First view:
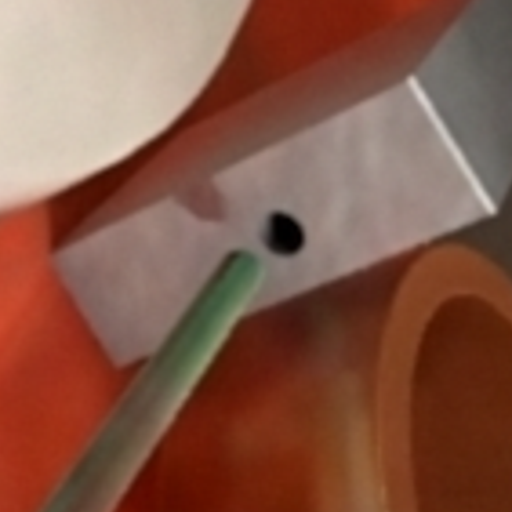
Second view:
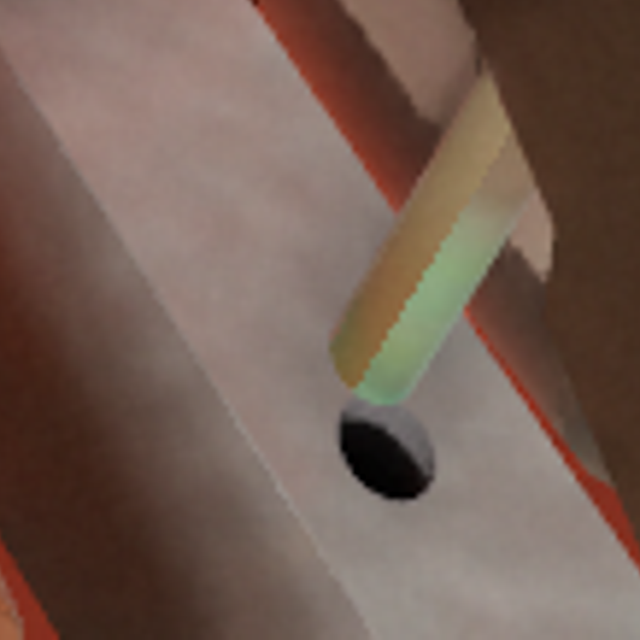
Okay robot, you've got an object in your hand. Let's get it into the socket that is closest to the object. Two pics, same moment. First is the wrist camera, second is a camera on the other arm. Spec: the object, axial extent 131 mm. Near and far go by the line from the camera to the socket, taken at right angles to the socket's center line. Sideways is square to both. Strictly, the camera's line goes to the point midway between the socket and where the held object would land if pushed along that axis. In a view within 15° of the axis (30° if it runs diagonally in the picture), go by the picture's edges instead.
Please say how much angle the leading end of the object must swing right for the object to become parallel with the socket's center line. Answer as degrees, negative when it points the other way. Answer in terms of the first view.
3

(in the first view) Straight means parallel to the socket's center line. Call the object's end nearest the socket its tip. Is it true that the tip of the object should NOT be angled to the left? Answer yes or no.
yes

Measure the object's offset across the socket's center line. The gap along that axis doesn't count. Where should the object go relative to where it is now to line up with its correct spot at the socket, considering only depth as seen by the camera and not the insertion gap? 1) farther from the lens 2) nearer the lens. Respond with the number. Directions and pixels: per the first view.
2

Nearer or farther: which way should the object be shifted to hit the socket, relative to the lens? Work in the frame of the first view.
Nearer

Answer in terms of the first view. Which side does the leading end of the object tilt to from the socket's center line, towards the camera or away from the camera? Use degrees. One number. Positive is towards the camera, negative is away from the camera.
1

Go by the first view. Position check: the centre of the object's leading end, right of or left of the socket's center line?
left

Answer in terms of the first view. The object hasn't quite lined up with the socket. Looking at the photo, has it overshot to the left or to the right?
It has overshot to the left.

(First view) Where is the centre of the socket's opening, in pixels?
(281, 233)

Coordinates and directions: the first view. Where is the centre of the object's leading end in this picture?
(243, 267)

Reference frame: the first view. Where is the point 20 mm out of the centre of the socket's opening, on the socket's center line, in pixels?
(230, 297)

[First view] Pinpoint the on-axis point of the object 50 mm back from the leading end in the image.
(95, 483)

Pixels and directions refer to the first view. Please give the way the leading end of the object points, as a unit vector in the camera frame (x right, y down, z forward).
[0.40, -0.33, 0.85]

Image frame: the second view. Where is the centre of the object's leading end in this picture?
(371, 359)

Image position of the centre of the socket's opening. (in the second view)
(386, 448)

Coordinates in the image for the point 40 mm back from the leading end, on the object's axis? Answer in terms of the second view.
(494, 155)

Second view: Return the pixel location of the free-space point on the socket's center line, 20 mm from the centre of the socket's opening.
(457, 346)

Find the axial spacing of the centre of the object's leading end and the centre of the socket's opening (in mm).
7 mm

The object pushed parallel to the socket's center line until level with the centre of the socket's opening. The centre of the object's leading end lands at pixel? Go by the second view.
(347, 396)

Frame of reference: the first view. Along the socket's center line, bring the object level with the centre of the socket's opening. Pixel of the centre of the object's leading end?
(260, 245)

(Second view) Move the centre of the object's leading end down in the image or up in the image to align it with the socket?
down

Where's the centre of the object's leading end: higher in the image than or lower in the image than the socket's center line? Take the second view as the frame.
higher
